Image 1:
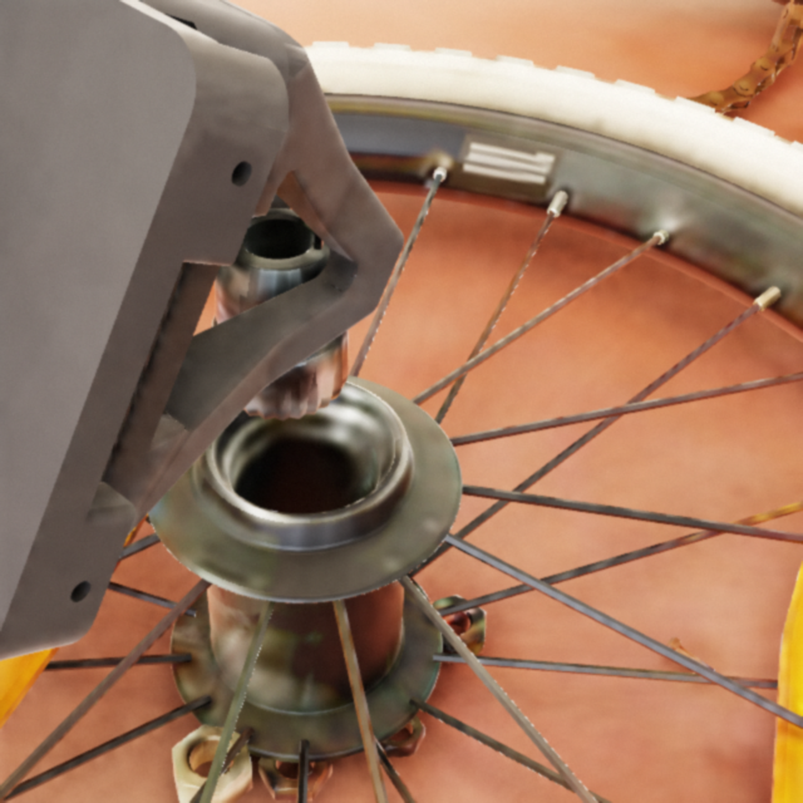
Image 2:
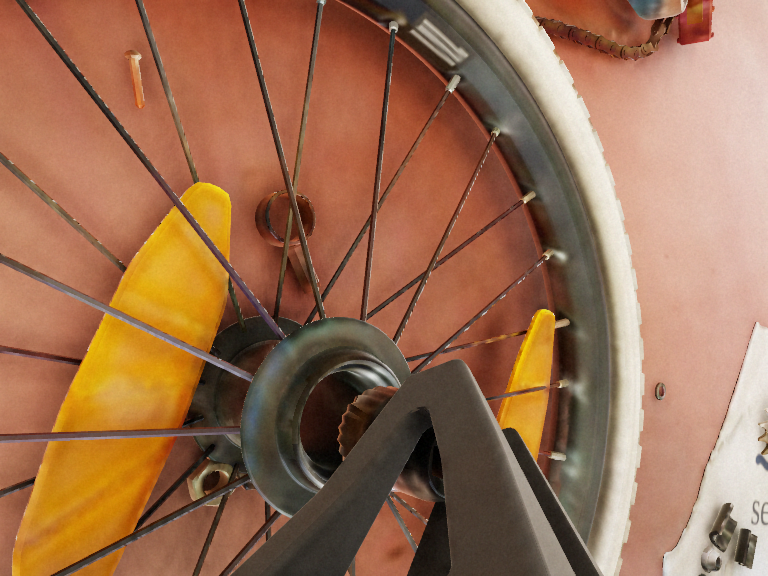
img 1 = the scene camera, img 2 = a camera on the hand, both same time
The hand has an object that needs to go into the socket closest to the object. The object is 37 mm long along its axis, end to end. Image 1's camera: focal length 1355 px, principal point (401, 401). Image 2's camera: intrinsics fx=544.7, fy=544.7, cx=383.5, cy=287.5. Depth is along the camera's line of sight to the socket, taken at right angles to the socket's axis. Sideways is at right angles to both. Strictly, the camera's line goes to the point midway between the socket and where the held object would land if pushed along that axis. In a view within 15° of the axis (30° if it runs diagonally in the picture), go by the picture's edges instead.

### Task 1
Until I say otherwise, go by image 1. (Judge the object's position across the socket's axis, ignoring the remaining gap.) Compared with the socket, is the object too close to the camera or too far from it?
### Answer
Too far
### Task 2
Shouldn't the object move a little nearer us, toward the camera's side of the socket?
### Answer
Yes
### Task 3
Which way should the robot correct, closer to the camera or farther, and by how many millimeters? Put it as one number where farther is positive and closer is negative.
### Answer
-1.3 mm
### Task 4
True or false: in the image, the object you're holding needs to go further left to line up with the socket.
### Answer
False
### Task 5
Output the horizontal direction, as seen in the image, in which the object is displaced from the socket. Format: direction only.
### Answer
left
